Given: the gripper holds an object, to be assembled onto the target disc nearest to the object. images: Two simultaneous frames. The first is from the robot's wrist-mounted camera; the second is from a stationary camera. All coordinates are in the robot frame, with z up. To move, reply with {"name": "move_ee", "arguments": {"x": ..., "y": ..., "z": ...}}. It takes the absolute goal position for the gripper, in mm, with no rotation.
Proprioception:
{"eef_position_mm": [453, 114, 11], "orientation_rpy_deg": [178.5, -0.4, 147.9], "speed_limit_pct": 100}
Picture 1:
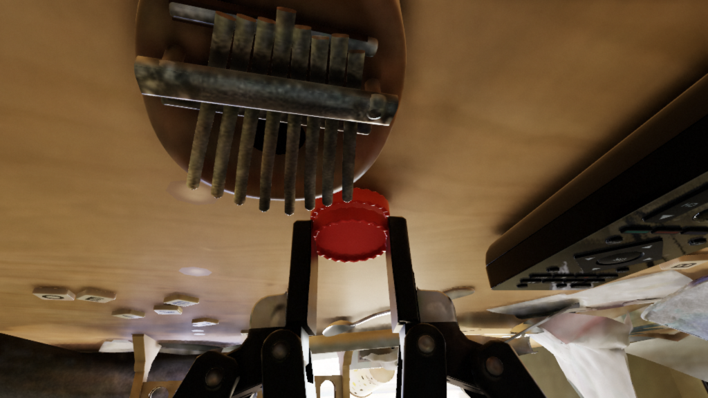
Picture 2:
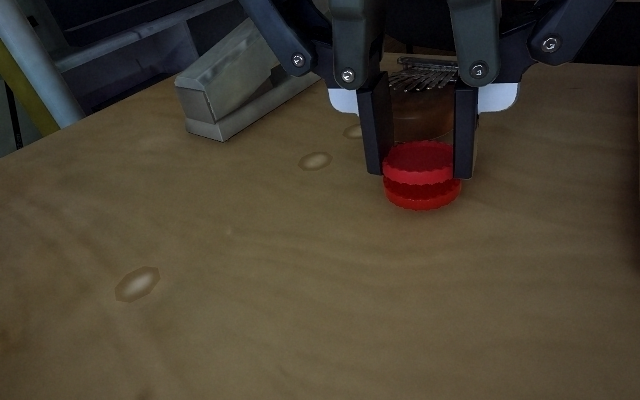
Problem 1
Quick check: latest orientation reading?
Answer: [178.5, -0.4, 147.9]

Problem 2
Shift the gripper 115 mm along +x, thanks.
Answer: {"name": "move_ee", "arguments": {"x": 568, "y": 114, "z": 11}}

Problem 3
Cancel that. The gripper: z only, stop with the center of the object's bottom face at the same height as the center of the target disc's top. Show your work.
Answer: Now at [453, 114, 11]
Move by [0, 0, -4]
x: 453 + 0 = 453
y: 114 + 0 = 114
z: 11 - 4 = 7
=> {"name": "move_ee", "arguments": {"x": 453, "y": 114, "z": 7}}
